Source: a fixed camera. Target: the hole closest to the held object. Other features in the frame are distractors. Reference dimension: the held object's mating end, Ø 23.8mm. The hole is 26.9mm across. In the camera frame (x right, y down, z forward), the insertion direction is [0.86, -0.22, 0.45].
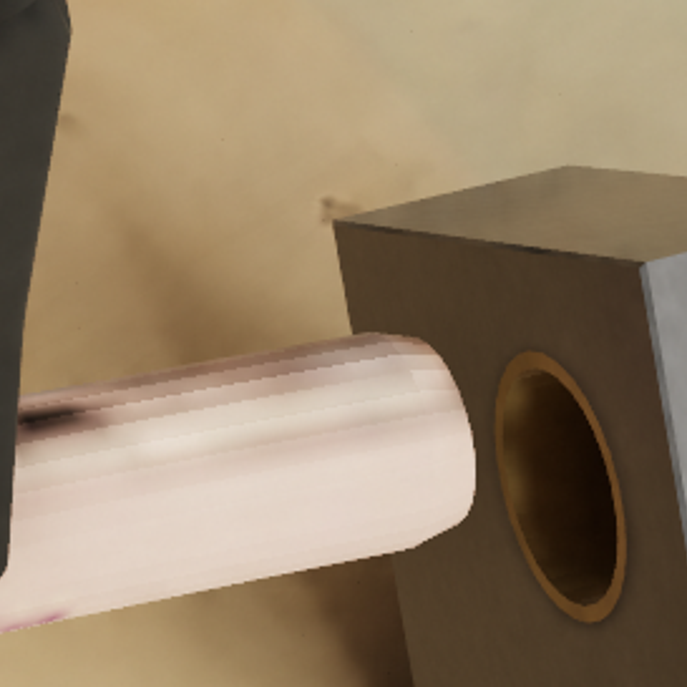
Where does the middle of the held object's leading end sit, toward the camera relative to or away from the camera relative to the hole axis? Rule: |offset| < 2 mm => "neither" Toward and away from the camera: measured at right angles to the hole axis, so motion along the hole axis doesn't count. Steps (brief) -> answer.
Leading end at (431, 430), hole at (558, 487)
Gap along the axis ≈ 17.0 mm
Pushed straight in, it lands at (570, 394)
Its miss has a component of 35.1 px toward the camera
Scale that way ≈ 3.82 px/mm
Offset = 35.1 / 3.82 = 9.2 mm
Final answer: toward

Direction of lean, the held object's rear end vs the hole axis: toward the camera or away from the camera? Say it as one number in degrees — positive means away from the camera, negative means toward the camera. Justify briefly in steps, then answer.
If it were straight, the held object would be seen about 67° from end-on
It's seen about 66° from end-on
Its rear end leans 67 - 66 = 1° toward the camera, so its leading end points away from the camera
Final answer: -1
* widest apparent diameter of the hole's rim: 244 px
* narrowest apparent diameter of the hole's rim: 99 px
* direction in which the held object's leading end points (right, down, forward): [0.86, -0.21, 0.46]
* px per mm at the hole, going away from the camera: 3.8
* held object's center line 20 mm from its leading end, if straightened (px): (261, 474)
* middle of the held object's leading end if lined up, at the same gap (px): (421, 524)
